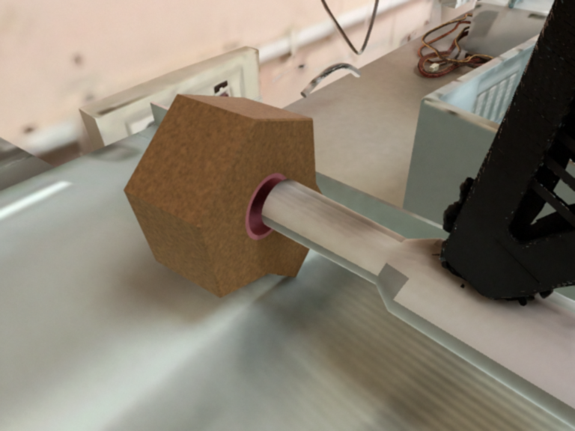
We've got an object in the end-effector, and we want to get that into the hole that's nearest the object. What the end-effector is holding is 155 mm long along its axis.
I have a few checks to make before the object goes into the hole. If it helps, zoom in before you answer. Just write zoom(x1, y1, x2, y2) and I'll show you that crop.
zoom(220, 70, 520, 370)
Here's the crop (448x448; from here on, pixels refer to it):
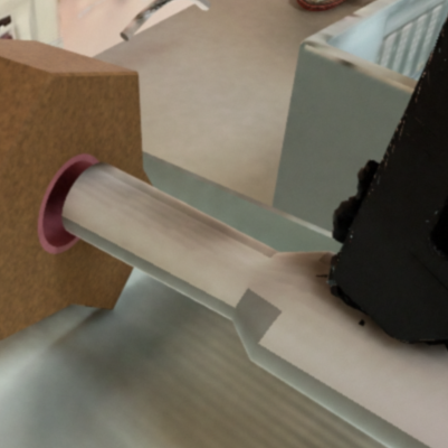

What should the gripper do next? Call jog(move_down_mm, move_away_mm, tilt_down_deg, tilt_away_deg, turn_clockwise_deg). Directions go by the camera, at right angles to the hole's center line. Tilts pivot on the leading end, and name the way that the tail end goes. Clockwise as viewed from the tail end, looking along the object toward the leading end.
jog(2.4, -0.4, -5, 1, 0)
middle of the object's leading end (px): [88, 197]
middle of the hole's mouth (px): [72, 203]
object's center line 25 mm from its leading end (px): [190, 253]
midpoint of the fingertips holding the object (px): [371, 302]
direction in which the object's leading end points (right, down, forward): [-0.77, -0.43, 0.46]
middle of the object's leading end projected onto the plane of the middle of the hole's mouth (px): [78, 193]
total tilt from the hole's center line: 5.4°
